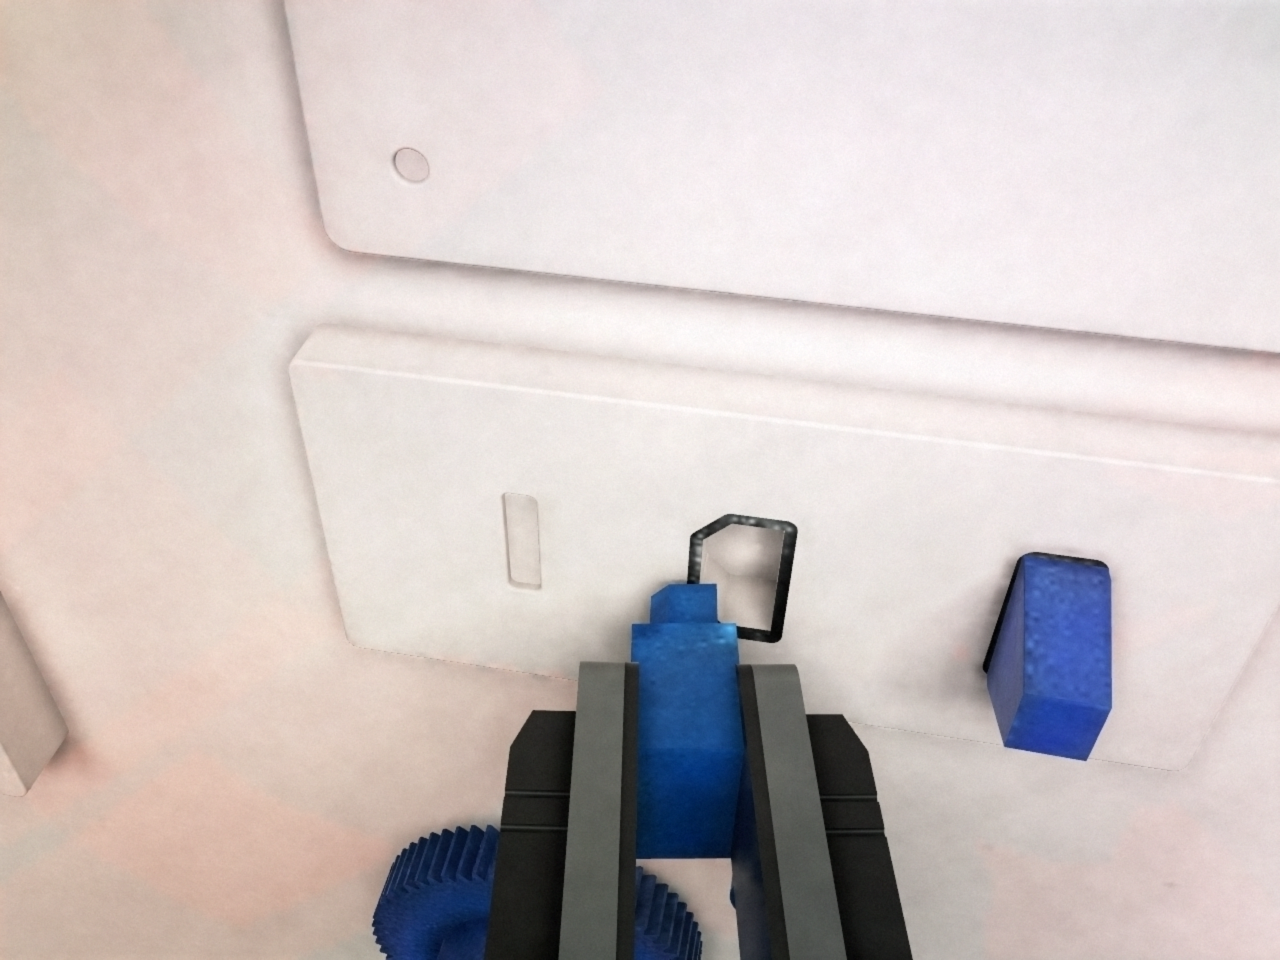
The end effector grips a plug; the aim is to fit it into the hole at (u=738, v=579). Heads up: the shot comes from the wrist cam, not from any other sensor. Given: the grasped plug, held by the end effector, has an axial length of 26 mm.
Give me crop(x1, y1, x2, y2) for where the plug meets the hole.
crop(430, 380, 920, 870)
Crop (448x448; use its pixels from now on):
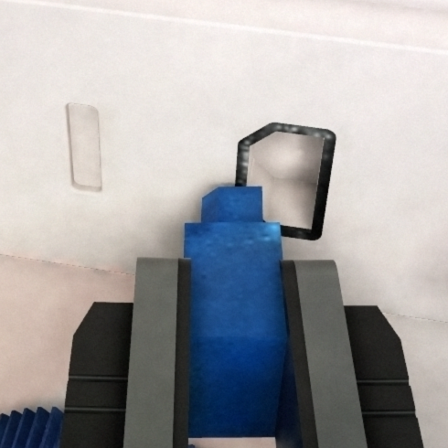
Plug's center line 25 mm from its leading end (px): x=234, y=380
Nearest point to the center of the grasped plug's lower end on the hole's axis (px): x=279, y=196
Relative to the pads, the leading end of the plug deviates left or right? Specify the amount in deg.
0°
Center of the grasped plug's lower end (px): x=229, y=228
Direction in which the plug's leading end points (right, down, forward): [0.00, -0.65, 0.76]
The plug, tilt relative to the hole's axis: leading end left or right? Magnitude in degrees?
Left, 10°
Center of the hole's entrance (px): x=281, y=182
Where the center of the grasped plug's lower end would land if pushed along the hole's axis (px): x=232, y=214
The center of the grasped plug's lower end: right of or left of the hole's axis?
Left
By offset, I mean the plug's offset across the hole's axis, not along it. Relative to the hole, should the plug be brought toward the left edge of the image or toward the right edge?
It should be brought toward the right edge.
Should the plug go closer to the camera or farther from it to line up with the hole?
Closer
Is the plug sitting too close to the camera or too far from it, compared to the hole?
Too far
